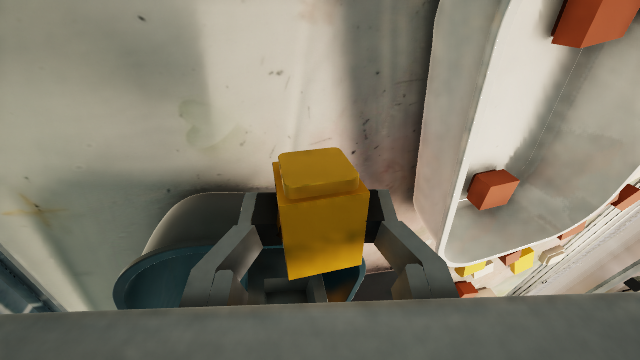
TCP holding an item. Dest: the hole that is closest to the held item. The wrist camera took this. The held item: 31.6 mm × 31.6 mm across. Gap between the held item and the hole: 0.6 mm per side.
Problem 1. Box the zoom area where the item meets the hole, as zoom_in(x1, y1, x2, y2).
zoom_in(180, 30, 510, 360)
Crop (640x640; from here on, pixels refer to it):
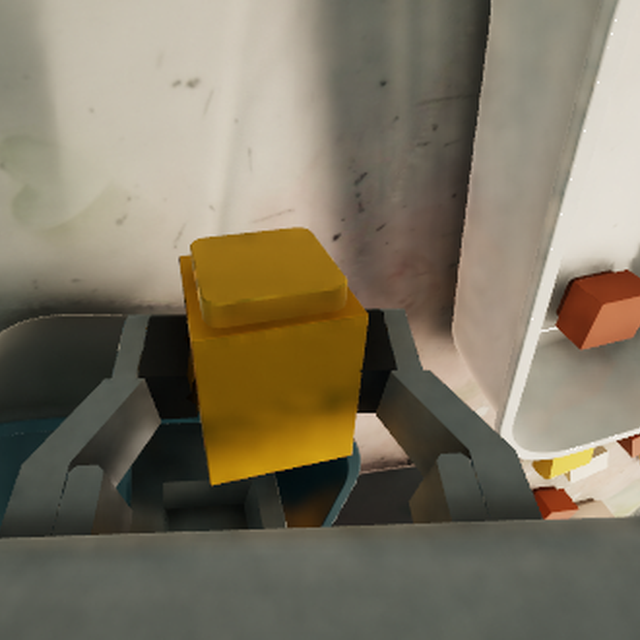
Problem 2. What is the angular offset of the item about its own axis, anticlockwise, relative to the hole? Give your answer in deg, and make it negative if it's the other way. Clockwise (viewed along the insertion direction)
1
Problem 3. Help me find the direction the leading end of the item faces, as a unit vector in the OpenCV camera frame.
[0.01, 0.85, 0.53]
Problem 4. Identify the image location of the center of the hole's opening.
(214, 525)
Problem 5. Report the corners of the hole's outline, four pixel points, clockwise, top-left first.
(163, 482), (253, 477), (271, 572), (165, 585)
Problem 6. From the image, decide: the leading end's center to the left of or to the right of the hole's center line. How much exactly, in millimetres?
4 mm right
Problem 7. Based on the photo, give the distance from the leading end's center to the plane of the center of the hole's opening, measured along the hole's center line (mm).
64
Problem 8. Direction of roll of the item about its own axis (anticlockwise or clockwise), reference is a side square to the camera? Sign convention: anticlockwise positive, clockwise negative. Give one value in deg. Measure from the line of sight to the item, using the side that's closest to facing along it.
12
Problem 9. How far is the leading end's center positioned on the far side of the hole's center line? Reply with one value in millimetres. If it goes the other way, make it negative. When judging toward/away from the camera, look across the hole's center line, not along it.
-5
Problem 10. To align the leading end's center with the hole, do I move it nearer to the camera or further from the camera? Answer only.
Further
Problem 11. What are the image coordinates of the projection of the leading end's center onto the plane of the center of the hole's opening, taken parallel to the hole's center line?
(220, 545)
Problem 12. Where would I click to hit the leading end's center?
(266, 416)
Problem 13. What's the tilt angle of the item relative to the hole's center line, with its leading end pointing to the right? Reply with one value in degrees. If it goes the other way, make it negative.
15
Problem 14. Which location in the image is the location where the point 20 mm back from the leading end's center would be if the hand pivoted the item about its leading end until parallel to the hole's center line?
(287, 357)
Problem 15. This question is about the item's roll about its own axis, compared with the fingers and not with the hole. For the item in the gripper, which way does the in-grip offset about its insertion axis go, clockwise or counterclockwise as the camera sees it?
counterclockwise
